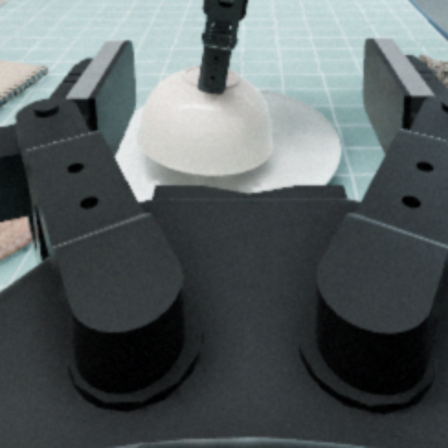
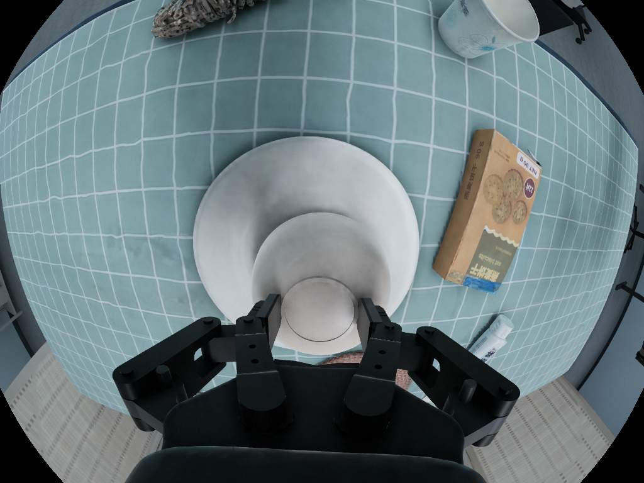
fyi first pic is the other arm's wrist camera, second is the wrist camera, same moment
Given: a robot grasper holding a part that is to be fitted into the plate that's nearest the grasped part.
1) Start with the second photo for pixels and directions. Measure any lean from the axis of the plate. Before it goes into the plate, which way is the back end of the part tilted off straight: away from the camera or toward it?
The back end is tilted 7° toward the camera.

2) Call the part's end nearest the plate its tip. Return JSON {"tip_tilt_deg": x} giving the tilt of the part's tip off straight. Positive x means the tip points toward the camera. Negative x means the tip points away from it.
{"tip_tilt_deg": -7}

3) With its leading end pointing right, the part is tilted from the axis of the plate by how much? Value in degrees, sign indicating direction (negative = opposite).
4

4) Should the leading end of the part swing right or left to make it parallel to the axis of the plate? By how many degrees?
Left, 4 degrees

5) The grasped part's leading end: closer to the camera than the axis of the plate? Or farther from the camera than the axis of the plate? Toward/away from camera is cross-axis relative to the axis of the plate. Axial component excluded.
Farther

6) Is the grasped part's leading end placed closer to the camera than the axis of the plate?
No

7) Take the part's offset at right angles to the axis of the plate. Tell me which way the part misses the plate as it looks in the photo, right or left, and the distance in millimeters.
Right, 10.3 millimeters

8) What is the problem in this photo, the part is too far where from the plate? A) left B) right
B
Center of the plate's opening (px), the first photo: (224, 140)
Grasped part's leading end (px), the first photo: (205, 138)
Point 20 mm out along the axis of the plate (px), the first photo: (223, 120)
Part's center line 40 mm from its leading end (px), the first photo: (209, 94)
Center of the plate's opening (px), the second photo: (307, 259)
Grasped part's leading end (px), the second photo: (321, 281)
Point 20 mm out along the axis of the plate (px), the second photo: (307, 269)
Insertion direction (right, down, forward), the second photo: [-0.06, -0.31, 0.95]
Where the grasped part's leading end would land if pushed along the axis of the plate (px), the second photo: (320, 276)
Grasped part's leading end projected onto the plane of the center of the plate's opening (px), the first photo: (205, 148)

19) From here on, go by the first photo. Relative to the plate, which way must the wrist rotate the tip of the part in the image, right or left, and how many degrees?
Right, 7 degrees
